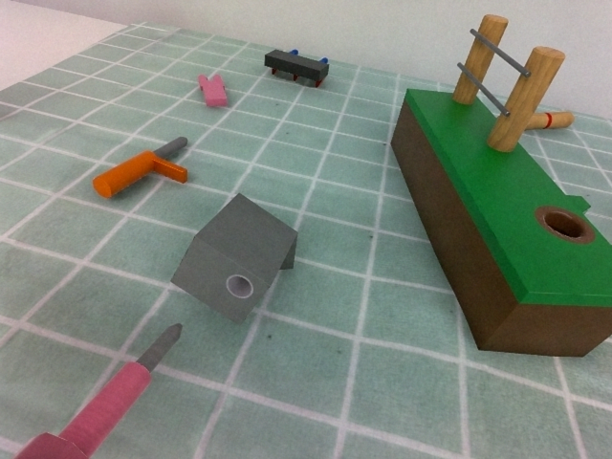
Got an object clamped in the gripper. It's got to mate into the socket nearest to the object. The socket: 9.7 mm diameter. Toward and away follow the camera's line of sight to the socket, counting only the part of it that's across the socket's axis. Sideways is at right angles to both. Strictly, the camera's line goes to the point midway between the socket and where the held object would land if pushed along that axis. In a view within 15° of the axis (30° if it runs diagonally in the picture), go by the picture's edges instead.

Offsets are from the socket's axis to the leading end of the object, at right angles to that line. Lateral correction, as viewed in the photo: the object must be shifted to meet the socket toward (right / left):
Right
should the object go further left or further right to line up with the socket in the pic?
further right
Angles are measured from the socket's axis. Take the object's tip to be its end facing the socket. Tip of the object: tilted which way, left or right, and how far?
3° to the right
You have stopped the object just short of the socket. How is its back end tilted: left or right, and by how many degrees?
Left, 3°
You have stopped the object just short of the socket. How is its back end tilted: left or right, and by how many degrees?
Left, 3°
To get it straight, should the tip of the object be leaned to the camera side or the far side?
Lean it 2° to the camera side.
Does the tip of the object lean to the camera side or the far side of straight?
It leans to the far side, by 2°.
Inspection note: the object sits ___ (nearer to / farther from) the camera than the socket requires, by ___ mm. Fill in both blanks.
Nearer to, 6 mm
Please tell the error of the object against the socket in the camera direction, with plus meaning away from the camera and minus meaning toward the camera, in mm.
-6 mm
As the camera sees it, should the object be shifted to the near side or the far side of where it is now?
the far side
